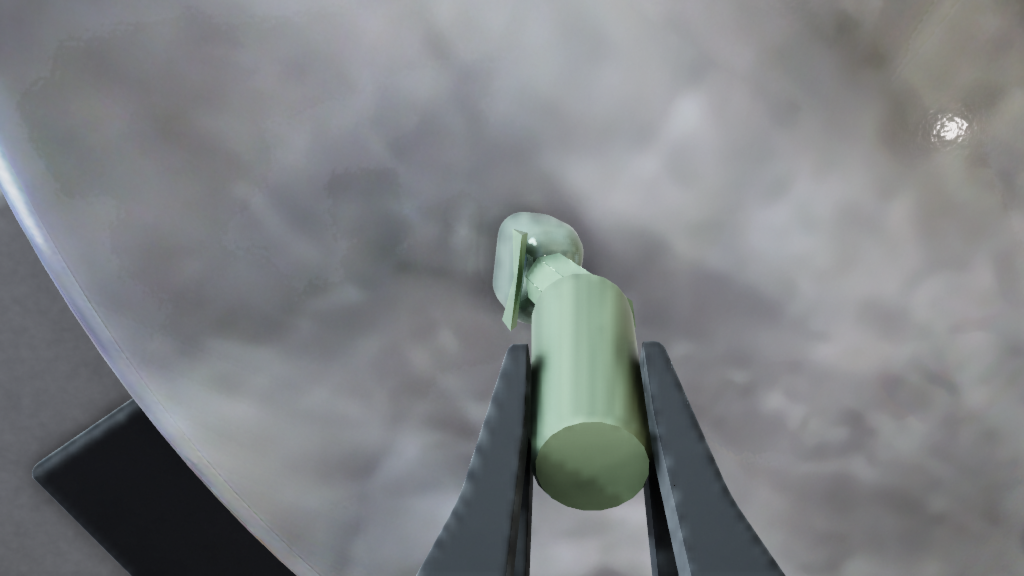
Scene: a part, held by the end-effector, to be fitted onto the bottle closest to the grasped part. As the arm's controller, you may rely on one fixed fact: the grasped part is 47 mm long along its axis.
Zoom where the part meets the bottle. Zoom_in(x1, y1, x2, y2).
zoom_in(470, 150, 800, 480)
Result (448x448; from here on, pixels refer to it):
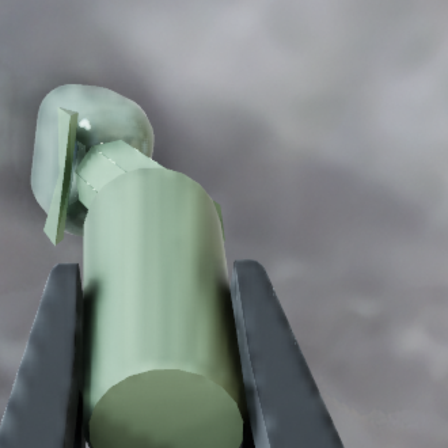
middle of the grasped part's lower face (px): (151, 227)
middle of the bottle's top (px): (179, 233)
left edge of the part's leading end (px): (84, 222)
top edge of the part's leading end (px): (153, 166)
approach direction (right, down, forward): [-0.20, -0.22, 0.96]
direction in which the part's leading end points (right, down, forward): [0.05, -0.45, 0.89]
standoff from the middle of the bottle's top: 7.5 mm
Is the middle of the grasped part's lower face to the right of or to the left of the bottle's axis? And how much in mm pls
left, 7.1 mm
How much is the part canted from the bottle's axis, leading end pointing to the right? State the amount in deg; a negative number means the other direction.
+14
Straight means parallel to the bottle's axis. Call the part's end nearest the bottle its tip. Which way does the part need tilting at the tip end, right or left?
Left
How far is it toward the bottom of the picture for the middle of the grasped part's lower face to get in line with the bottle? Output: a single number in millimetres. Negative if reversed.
+3.4
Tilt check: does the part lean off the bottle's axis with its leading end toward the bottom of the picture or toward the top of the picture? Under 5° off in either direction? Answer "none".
up
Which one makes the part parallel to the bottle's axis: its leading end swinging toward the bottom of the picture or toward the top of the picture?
down
